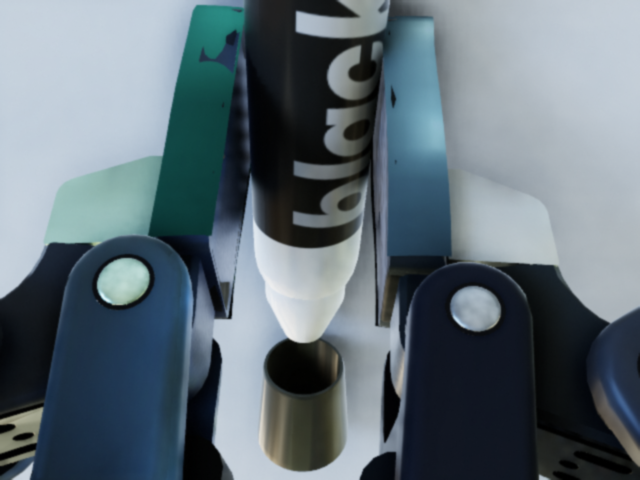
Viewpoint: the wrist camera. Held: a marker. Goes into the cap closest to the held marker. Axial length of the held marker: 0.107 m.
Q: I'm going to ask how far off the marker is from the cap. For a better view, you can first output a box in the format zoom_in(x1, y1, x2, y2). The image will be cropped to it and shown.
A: zoom_in(130, 110, 490, 470)
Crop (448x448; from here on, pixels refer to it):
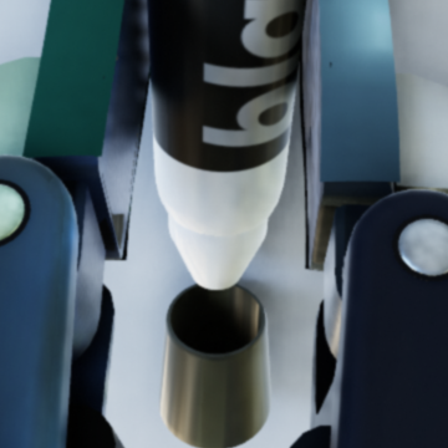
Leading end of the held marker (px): x=216, y=269
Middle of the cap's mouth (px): x=216, y=316
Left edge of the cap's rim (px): x=170, y=316
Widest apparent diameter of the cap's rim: 92 px
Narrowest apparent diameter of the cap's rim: 71 px
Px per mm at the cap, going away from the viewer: 4.9
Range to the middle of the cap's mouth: 12.9 cm
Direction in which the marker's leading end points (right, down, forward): [-0.04, 0.75, 0.66]
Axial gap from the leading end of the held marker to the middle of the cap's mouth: 8.5 mm
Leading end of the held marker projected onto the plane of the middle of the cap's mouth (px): x=215, y=306
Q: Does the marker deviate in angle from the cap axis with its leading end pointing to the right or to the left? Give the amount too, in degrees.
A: Left, 1°
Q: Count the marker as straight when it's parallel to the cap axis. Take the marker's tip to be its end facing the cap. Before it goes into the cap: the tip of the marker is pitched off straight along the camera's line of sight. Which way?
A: Away from the lens
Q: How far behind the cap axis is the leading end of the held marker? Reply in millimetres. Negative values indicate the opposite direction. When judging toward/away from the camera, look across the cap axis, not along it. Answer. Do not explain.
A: 2.2
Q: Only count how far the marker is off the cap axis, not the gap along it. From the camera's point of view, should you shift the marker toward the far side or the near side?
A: The near side
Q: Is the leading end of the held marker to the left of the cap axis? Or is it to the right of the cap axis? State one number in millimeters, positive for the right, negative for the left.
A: -0.1
